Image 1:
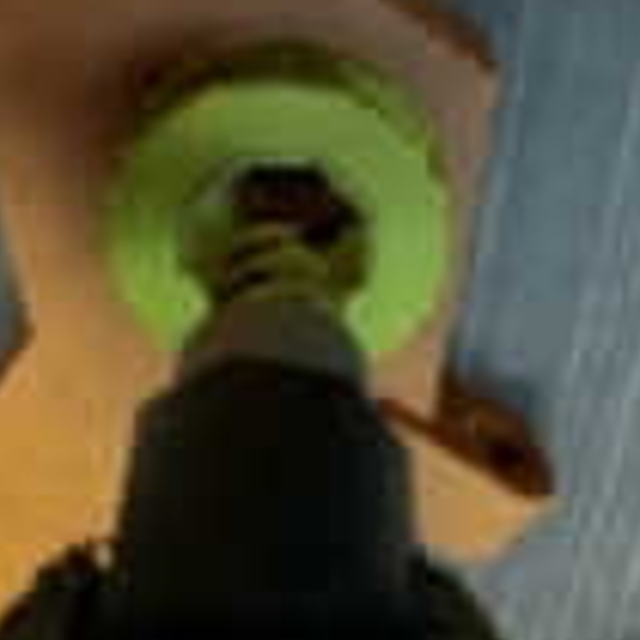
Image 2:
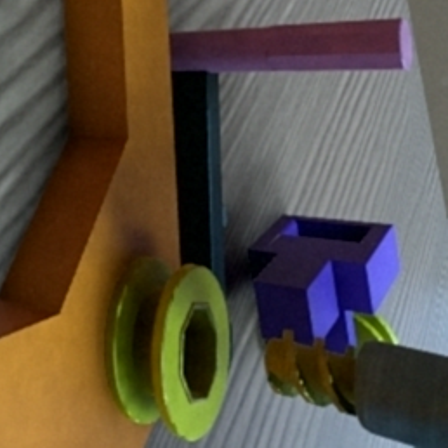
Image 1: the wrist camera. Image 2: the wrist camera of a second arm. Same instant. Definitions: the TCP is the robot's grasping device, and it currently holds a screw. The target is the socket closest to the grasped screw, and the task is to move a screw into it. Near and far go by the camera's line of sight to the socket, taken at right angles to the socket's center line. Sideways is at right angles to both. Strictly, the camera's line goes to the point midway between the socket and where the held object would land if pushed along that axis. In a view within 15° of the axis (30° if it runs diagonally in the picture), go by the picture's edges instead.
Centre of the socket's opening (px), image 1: (276, 244)
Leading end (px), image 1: (278, 277)
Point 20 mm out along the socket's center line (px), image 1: (265, 357)
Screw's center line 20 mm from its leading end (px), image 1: (269, 409)
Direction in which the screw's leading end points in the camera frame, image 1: [0.03, -0.54, 0.84]
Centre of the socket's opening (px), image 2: (201, 351)
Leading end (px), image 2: (271, 358)
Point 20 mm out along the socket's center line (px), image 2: (319, 382)
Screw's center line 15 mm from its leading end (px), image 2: (367, 384)
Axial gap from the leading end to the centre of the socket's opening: 12 mm
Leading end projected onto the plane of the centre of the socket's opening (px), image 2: (206, 342)
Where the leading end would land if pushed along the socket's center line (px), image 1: (284, 216)

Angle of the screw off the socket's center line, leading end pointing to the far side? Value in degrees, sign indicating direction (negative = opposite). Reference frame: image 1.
-1

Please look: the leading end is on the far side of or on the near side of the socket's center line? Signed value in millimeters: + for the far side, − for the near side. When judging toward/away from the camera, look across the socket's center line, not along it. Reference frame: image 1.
-3

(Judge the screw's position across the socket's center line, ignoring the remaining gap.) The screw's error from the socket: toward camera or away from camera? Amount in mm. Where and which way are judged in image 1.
Toward camera, 3 mm.

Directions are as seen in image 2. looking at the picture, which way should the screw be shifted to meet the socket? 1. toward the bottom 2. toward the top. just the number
1
